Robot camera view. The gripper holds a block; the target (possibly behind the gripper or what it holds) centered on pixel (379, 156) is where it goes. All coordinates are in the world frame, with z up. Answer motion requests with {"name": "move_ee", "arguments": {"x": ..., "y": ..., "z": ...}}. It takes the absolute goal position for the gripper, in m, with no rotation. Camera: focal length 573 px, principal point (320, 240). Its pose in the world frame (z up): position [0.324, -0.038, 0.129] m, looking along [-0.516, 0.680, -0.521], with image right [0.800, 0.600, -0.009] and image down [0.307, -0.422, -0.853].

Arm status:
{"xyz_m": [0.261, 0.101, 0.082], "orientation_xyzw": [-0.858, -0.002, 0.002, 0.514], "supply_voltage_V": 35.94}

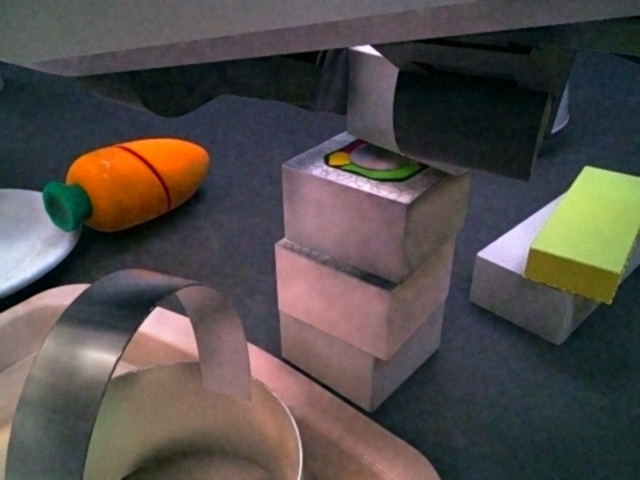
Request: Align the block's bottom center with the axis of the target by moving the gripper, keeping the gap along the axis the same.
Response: {"name": "move_ee", "arguments": {"x": 0.250, "y": 0.087, "z": 0.082}}

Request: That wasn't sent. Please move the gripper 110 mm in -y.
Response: {"name": "move_ee", "arguments": {"x": 0.261, "y": -0.009, "z": 0.082}}
